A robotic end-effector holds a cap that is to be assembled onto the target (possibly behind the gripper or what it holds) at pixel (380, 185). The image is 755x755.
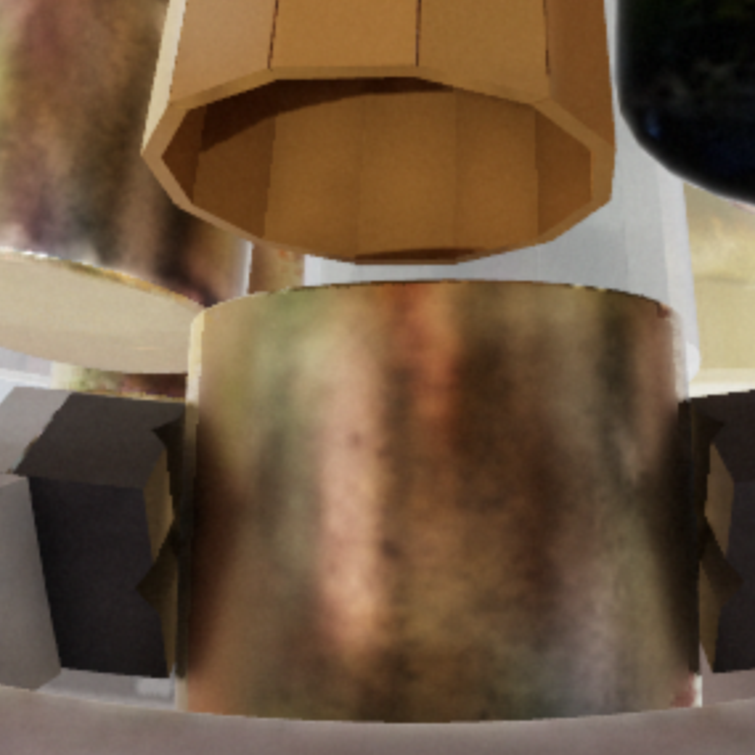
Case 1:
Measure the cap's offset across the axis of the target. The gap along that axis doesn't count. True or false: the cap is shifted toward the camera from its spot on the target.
False

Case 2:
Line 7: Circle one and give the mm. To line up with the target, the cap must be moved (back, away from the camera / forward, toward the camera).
Forward, toward the camera, 16.2 mm

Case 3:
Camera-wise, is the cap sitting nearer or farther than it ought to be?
farther

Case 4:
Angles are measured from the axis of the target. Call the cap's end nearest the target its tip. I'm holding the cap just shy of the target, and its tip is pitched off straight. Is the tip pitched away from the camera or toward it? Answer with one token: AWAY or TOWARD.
TOWARD

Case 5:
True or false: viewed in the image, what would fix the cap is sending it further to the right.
False

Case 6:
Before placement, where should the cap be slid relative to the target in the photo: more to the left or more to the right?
It should be slid more to the left.

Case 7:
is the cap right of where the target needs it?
yes
